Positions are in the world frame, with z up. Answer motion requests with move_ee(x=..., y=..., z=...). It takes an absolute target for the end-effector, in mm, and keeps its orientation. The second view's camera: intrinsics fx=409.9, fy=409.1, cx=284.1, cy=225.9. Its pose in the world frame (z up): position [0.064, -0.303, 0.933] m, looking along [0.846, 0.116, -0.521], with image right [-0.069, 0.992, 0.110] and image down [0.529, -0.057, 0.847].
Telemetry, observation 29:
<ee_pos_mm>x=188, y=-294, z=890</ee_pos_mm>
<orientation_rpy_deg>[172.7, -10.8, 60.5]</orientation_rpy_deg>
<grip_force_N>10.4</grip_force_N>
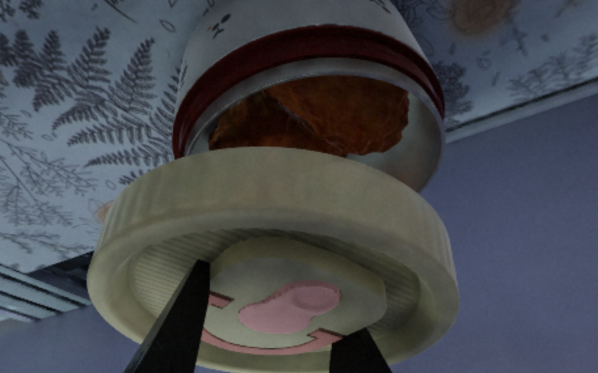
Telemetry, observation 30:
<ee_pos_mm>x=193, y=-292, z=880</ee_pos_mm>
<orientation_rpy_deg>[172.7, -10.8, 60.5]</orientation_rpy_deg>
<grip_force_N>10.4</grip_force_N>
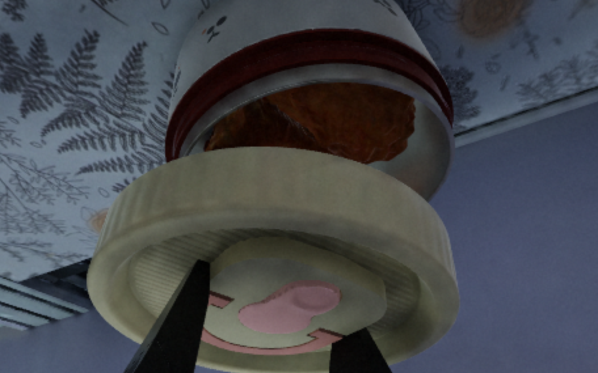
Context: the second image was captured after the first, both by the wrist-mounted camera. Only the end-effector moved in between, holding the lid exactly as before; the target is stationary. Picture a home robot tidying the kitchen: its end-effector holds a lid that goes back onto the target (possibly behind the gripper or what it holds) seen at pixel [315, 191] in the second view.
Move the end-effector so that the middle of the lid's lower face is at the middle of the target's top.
move_ee(x=191, y=-273, z=847)
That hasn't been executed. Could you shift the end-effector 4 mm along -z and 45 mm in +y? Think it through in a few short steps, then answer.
Now at x=193, y=-292, z=880
Move by x=0, y=45, z=-4
x: 193 + 0 = 193
y: -292 + 45 = -247
z: 880 - 4 = 876
Answer: move_ee(x=193, y=-247, z=876)
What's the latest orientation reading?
[172.7, -10.8, 60.5]
